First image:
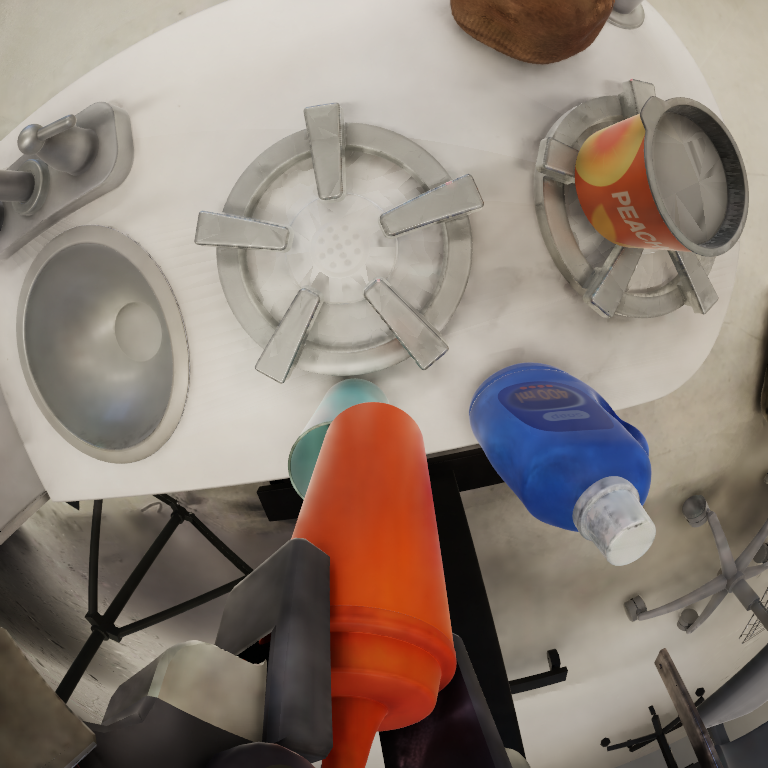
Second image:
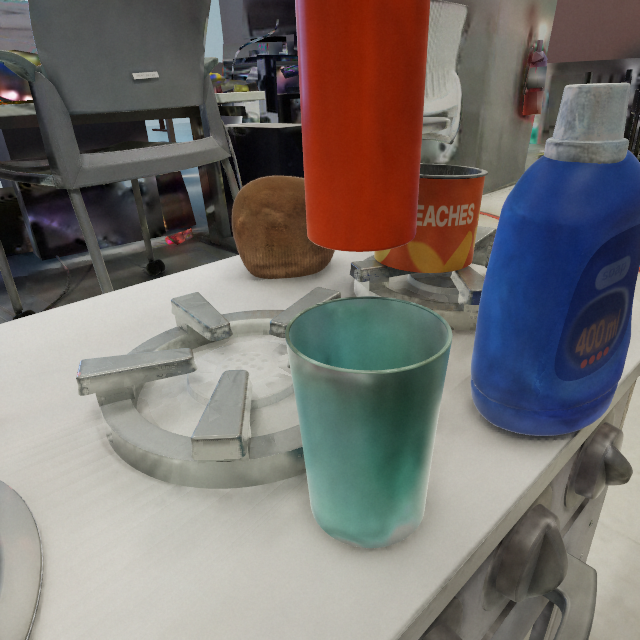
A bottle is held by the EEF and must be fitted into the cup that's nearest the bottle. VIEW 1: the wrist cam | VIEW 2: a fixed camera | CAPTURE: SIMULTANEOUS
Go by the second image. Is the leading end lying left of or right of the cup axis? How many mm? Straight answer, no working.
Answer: Left, 1.9 mm
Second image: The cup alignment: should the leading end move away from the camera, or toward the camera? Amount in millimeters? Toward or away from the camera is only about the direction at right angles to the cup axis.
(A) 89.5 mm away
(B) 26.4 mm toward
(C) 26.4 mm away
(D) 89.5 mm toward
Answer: B
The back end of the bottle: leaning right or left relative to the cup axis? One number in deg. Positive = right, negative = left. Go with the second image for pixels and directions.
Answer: 0.3
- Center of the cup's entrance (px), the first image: (343, 472)
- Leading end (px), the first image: (374, 446)
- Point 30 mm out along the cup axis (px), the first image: (334, 516)
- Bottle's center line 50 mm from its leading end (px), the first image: (365, 547)
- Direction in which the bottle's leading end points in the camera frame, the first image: [0.02, -0.34, 0.94]
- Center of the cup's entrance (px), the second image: (367, 328)
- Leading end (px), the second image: (361, 235)
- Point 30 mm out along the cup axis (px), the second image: (367, 224)
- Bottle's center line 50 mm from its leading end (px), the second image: (361, 54)
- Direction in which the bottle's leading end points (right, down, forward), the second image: [0.03, 0.89, 0.45]
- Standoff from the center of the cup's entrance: 19.6 mm
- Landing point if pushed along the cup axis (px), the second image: (361, 292)
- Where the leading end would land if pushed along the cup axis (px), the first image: (376, 423)
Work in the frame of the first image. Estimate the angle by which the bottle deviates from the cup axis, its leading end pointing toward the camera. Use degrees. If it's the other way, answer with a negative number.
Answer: 1.2
